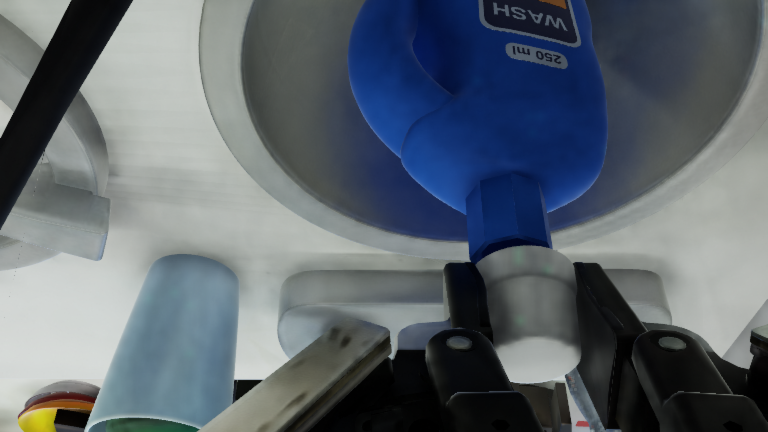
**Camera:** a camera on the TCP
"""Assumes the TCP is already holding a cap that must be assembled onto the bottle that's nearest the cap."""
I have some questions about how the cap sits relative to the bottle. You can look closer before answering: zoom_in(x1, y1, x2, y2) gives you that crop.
zoom_in(390, 170, 600, 380)
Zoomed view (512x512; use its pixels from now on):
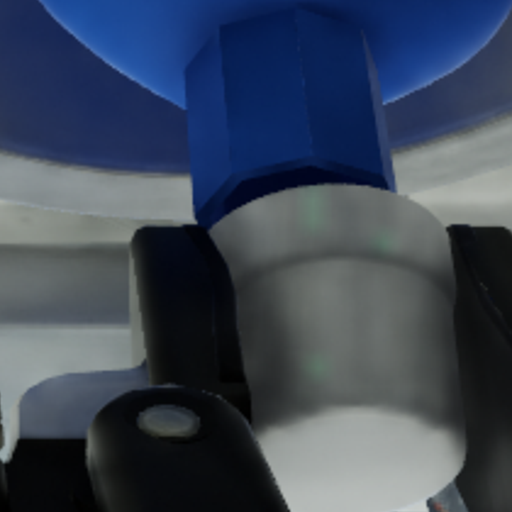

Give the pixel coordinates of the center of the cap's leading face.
(320, 261)

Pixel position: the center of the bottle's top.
(297, 218)

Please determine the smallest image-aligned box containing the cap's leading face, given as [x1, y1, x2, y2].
[191, 181, 451, 333]

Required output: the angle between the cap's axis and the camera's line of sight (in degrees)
55

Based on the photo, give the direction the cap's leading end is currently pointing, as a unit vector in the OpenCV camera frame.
[0.02, -0.76, 0.65]

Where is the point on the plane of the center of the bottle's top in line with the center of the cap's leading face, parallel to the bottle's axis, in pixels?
(317, 238)

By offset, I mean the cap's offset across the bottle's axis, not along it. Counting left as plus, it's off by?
-1.7 mm

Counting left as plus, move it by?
1.7 mm

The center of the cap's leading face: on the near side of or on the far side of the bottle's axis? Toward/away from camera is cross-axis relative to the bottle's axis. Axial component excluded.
far side

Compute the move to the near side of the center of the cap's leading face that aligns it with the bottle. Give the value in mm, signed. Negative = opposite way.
3.9

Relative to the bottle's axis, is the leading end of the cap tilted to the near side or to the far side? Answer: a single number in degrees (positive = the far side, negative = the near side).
2

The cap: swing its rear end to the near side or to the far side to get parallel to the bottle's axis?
far side
